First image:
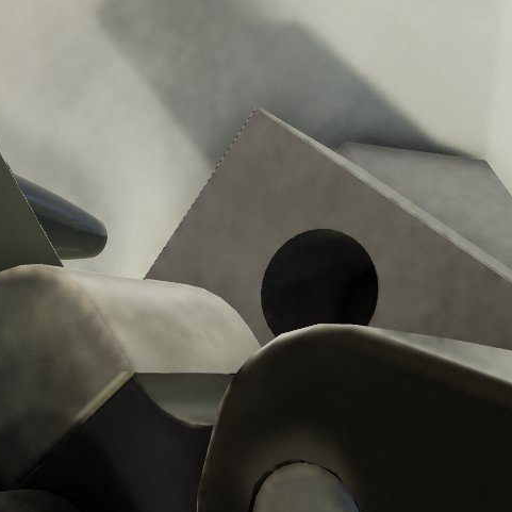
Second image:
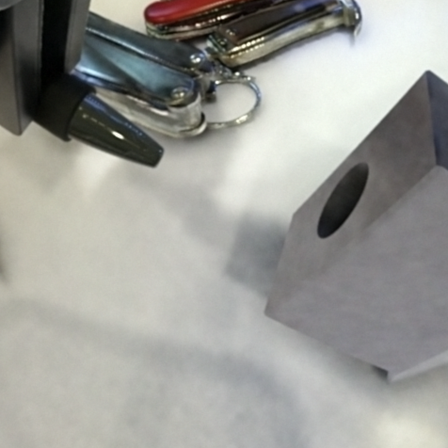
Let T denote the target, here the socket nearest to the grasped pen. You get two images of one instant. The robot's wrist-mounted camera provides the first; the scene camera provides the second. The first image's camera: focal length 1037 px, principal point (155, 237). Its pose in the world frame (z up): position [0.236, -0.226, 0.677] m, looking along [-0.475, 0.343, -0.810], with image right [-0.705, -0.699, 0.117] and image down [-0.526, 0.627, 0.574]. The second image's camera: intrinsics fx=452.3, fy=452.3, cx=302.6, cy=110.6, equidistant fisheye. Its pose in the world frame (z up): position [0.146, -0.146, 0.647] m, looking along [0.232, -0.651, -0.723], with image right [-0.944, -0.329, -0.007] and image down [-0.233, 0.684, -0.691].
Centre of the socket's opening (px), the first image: (317, 291)
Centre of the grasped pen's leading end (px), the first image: (95, 239)
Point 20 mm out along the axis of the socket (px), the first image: (239, 266)
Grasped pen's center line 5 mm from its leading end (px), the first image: (63, 230)
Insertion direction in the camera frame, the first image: [0.56, 0.18, 0.81]
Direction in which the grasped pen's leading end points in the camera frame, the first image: [0.62, 0.18, 0.76]
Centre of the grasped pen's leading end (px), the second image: (160, 159)
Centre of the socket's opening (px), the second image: (342, 199)
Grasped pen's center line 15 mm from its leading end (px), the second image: (90, 120)
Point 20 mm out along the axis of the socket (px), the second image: (250, 143)
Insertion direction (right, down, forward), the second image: [0.83, 0.54, 0.14]
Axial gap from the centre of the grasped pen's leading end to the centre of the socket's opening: 32 mm
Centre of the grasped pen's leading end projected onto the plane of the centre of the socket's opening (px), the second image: (308, 247)
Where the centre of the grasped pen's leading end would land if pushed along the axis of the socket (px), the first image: (241, 283)

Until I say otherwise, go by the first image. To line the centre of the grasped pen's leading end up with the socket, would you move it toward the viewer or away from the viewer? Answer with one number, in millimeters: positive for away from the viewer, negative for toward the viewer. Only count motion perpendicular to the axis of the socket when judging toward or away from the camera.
-11

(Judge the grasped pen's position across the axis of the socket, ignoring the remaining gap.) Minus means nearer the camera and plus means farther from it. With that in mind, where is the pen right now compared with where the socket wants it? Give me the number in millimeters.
+11 mm

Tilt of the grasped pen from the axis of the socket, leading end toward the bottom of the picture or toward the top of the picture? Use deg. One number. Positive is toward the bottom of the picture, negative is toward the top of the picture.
-2

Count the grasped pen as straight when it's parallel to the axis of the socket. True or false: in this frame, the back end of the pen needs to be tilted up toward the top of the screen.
True

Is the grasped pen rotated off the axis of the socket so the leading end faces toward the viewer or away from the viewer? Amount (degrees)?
4° toward
